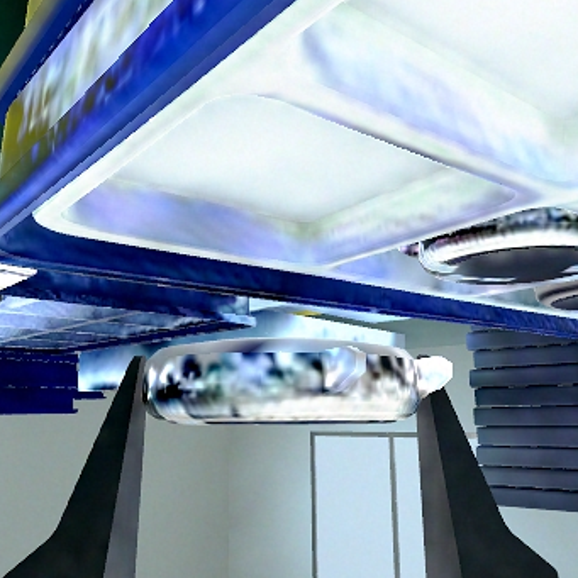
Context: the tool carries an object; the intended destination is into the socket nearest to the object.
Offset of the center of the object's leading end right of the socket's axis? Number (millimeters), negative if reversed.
-0.5
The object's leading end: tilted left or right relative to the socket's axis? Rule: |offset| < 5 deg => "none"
none
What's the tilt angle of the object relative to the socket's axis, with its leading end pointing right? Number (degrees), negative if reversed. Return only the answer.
1
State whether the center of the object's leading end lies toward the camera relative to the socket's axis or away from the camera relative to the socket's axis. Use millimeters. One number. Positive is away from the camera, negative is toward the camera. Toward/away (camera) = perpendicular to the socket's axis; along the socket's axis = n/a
2.4
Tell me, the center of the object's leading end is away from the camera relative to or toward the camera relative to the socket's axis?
Away
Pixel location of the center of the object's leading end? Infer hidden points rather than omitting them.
x=283, y=347
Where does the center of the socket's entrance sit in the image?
x=285, y=209
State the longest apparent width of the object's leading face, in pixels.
252 px
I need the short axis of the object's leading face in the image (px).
28 px
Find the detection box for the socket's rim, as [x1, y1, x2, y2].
[52, 86, 535, 264]
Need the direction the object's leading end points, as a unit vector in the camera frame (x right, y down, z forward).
[0.00, -0.98, 0.21]
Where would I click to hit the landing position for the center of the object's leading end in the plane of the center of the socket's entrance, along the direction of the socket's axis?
x=282, y=213
